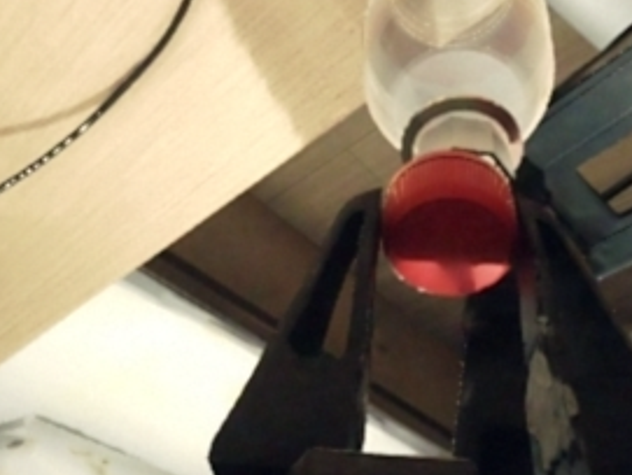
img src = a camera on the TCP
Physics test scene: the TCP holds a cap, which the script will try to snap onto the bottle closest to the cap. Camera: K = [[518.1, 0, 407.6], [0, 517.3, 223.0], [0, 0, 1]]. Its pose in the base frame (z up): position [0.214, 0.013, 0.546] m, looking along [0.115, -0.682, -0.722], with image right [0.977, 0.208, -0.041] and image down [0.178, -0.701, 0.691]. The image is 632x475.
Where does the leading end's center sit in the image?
(448, 207)

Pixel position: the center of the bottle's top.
(462, 188)

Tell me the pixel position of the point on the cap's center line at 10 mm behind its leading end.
(449, 230)

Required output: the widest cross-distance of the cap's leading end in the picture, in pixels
127 px

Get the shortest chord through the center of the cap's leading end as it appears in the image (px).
107 px

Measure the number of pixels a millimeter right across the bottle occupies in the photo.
4.0

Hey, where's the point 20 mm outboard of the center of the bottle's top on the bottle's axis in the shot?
(466, 245)

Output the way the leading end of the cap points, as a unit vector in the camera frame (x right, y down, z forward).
[0.05, -0.56, 0.83]

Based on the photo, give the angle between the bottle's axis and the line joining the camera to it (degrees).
40°

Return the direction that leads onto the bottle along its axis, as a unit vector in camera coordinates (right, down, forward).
[0.04, -0.69, 0.72]

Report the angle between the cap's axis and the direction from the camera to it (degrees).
32°

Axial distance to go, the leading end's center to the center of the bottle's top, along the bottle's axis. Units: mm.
6.6 mm

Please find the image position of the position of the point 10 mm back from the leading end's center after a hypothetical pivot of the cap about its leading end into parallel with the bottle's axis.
(449, 236)

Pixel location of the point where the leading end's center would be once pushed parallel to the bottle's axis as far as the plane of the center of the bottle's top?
(448, 189)

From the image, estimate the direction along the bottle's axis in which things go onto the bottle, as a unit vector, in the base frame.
[0.00, 0.00, -1.00]

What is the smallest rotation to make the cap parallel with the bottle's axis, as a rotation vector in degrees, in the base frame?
[9, 3, 0]

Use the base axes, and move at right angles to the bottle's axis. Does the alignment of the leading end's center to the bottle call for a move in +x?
yes

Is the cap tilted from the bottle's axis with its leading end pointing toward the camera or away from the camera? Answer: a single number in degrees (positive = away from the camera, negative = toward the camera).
10

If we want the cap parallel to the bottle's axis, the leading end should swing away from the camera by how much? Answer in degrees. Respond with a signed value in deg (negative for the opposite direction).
-10

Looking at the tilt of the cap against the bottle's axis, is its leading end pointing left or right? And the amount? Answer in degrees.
0°

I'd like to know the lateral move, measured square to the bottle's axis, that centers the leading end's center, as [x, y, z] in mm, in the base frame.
[3.5, 1.5, 0.0]
